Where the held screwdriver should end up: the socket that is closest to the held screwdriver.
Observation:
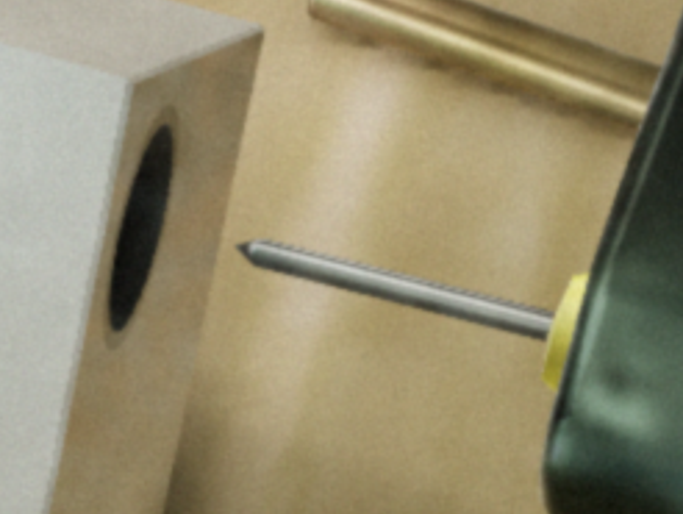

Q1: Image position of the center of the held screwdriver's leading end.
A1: (233, 246)
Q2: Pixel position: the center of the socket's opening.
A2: (141, 228)
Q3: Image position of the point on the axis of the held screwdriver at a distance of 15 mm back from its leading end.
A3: (405, 290)
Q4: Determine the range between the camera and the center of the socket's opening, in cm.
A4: 22.0 cm
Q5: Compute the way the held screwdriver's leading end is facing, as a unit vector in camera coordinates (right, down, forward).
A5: [-0.88, -0.23, 0.40]
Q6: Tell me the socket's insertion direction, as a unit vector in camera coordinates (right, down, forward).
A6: [-0.89, -0.28, 0.37]
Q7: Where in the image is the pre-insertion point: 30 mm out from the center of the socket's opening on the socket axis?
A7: (479, 333)
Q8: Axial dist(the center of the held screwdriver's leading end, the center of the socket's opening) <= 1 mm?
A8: no
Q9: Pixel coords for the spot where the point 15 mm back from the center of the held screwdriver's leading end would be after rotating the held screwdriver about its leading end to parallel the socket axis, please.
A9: (404, 298)
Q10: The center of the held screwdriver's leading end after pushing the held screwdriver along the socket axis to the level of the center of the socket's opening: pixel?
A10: (136, 216)
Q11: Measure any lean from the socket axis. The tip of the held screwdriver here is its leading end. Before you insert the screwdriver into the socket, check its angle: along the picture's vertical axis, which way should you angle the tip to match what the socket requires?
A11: Up
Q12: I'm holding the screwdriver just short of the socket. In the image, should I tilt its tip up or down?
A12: Up
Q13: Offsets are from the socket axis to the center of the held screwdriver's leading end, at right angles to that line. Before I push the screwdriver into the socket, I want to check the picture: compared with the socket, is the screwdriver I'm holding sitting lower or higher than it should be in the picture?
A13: higher
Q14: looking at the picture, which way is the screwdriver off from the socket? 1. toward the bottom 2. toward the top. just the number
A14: 2
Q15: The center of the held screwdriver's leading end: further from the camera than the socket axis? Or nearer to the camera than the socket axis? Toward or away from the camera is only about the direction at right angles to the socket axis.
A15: nearer
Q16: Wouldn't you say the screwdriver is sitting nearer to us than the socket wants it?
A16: Yes
